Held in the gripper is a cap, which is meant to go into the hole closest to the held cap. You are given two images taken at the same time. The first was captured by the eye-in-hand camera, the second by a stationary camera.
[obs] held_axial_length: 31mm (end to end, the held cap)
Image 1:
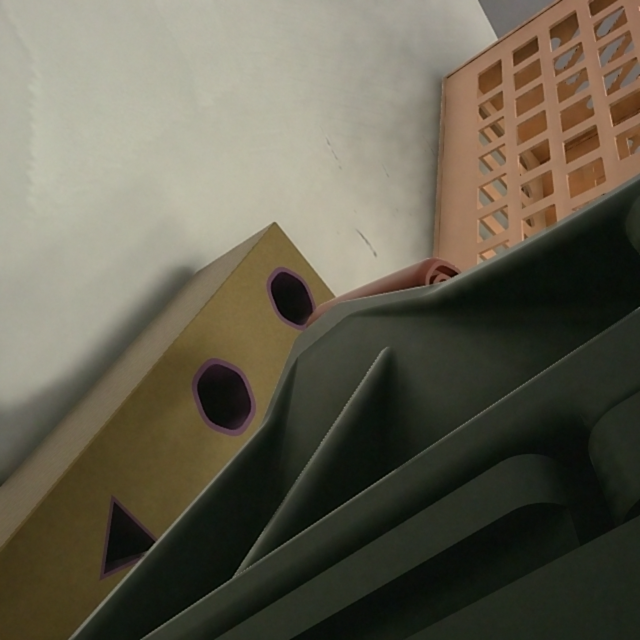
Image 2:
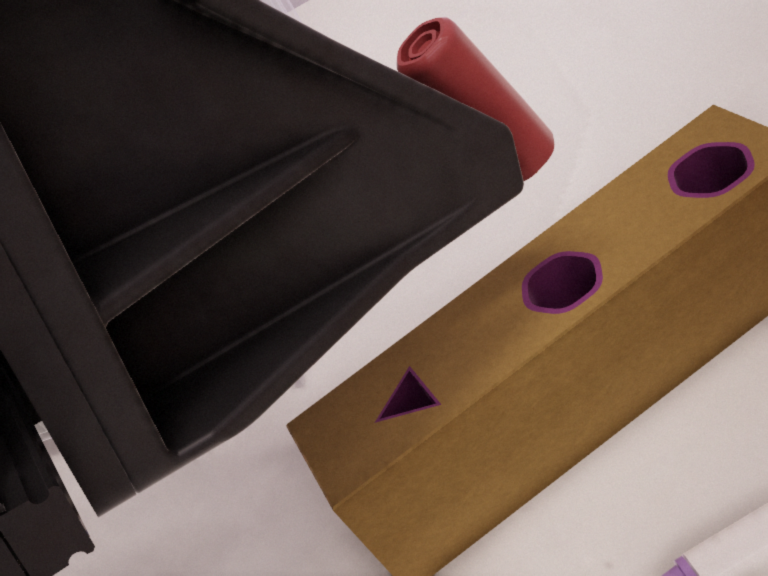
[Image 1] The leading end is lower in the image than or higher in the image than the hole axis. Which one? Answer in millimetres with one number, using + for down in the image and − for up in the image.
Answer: -1.9
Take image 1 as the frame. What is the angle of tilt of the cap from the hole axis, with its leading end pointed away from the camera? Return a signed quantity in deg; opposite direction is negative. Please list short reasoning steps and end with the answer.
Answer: If it were straight, the cap would be seen about 54° from end-on
It's seen about 40° from end-on
Its tail end leans 54 - 40 = 14° towards the camera, so its leading end points away from the camera
=> 14
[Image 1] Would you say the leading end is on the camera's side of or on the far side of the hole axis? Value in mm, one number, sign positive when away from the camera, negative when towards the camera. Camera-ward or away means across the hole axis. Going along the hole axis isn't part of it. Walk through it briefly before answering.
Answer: Image 1: leading end at [332, 336], hole at [225, 396]
Image 2: leading end at [525, 157], hole at [561, 281]
Let g be the gap along the axis, d the offset away from image 1's camera, and s the offset downward in image 1
s ≈ -1.9 mm
In image 1 it looks 23.0 mm out along the axis: 0.69 g + 0.72 d + 0.01 s = 23.0
In image 2 it looks 4.0 mm across the axis (right is positive): 1.0 d - 0.1 s = 4.0
Solving: g = 29.4 mm, d = 3.8 mm
=> 3.8
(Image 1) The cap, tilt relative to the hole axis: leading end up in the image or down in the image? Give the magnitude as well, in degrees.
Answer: up, 3 deg
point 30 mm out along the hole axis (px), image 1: [328, 348]
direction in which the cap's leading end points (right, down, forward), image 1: [-0.58, 0.25, 0.77]
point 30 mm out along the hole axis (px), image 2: [505, 168]
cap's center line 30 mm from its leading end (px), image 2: [422, 43]
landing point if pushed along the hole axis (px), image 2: [577, 268]
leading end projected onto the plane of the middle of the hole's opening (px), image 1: [233, 383]
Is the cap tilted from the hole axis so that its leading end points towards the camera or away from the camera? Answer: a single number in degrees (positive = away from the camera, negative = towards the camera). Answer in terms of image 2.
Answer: 2
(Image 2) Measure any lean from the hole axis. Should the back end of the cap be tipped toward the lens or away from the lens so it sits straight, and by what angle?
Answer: Away from the lens, 2°
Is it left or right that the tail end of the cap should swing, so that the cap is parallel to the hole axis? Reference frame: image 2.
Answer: right
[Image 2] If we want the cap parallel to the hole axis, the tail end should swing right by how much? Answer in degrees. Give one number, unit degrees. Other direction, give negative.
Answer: 14
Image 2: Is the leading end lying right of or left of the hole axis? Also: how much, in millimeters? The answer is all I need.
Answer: right, 4.0 mm
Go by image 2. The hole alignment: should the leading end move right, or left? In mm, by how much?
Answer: left, 4.0 mm
